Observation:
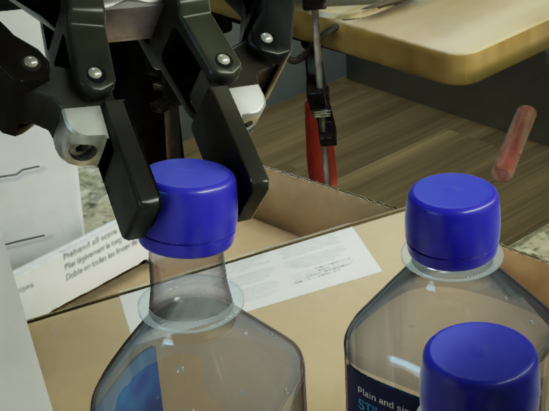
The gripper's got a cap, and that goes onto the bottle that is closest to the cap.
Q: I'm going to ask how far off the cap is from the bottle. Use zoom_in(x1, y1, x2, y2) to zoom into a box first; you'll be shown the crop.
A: zoom_in(110, 150, 280, 320)
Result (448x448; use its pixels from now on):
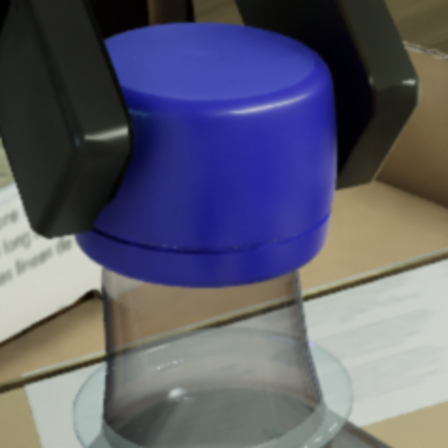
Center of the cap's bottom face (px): (200, 238)
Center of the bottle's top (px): (199, 265)
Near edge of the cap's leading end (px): (207, 290)
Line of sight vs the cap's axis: 67°
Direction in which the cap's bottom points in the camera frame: [-0.04, 0.93, 0.37]
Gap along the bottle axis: 4 mm
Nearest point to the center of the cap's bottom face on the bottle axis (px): (195, 232)
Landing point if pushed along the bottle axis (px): (204, 271)
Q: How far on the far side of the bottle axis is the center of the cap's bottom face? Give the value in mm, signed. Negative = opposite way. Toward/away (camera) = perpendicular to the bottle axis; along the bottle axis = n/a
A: -2
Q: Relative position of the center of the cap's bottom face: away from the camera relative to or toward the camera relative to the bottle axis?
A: Toward
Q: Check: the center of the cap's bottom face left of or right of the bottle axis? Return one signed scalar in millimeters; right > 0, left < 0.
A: 0
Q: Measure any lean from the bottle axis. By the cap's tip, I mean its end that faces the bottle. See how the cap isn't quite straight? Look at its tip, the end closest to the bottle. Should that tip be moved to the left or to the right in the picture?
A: Right
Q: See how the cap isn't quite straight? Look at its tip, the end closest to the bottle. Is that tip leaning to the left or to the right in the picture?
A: Left
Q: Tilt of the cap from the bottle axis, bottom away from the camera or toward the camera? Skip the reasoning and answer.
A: Toward
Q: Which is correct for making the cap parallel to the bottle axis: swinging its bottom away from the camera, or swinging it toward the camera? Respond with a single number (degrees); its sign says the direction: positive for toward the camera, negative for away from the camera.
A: -5
